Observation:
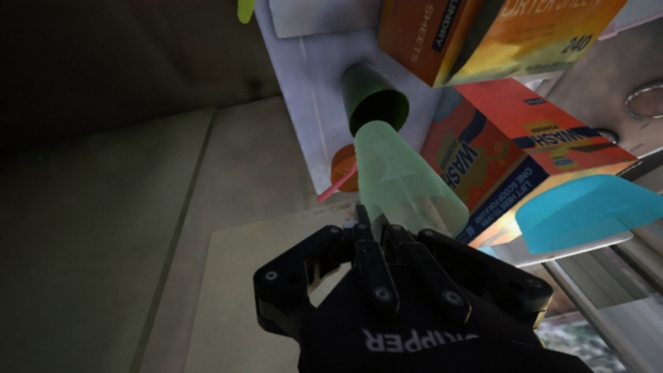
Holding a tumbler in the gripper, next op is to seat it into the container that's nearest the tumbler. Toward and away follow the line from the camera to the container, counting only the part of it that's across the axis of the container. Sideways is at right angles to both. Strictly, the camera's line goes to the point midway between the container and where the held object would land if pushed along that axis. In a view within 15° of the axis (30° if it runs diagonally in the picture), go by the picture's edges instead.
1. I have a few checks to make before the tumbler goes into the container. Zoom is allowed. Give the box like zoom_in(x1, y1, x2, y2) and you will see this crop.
zoom_in(250, 10, 520, 280)
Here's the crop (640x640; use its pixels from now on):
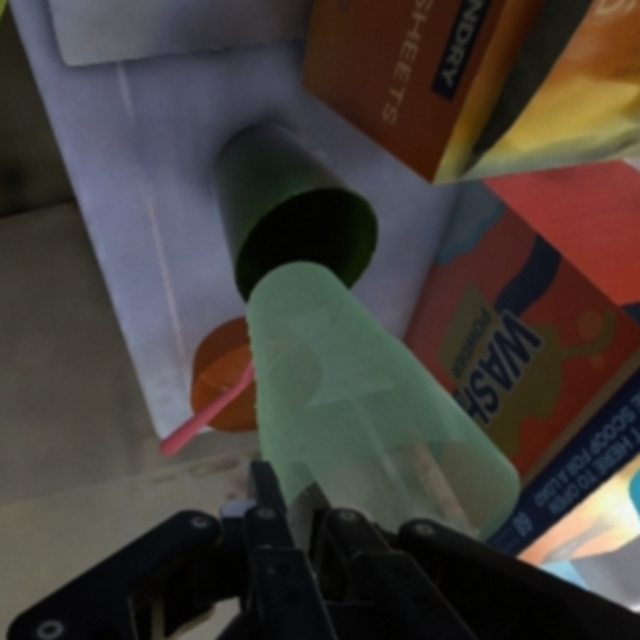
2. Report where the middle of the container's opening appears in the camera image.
(305, 259)
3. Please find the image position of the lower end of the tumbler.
(293, 306)
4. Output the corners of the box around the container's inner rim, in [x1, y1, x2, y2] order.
[237, 188, 376, 315]
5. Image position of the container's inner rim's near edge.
(278, 203)
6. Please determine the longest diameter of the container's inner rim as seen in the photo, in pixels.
153 px
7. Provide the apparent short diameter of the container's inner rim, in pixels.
110 px
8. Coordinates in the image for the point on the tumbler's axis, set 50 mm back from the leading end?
(316, 357)
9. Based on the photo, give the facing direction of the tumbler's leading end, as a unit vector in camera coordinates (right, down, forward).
[-0.07, -0.67, 0.74]
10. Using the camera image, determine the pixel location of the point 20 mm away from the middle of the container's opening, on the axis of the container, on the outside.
(318, 282)
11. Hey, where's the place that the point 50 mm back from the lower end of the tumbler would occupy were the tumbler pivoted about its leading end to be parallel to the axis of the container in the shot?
(324, 370)
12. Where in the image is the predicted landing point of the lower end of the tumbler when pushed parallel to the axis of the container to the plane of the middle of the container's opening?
(289, 297)
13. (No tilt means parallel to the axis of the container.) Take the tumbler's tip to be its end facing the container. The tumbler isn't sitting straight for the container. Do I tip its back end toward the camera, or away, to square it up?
Away
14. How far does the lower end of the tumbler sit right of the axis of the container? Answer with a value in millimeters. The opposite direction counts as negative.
-16.9
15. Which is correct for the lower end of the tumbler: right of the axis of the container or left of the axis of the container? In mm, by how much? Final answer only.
Left, 16.9 mm
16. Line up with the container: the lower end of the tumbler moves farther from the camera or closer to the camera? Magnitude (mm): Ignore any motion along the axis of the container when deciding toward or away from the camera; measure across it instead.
Closer, 17.7 mm
